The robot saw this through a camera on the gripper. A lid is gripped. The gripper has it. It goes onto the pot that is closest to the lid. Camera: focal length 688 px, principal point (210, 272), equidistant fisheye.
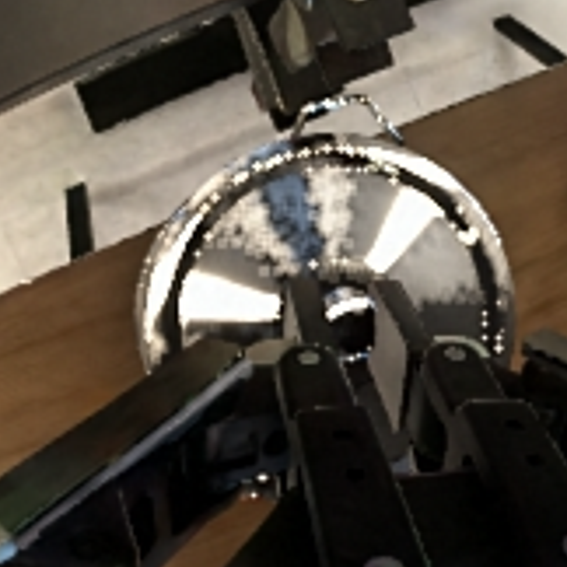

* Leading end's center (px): (338, 322)
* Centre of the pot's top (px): (291, 317)
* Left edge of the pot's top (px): (134, 317)
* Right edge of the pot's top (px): (441, 316)
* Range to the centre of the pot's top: 21.8 cm
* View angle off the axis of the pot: 14°

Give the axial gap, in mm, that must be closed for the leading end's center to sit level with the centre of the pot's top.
Can't tell exactly from nearly end-on: roughly 21 to 44 mm. A side view would help.
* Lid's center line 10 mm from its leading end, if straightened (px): (345, 332)
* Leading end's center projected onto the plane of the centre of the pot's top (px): (315, 293)

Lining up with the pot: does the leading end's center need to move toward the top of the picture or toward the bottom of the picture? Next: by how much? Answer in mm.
Down, 8 mm

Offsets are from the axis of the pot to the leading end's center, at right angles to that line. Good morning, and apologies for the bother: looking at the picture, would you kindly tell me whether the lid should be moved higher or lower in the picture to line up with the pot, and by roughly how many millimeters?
Lower, by 8 mm

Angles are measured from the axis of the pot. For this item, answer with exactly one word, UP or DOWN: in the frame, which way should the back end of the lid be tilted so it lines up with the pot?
DOWN
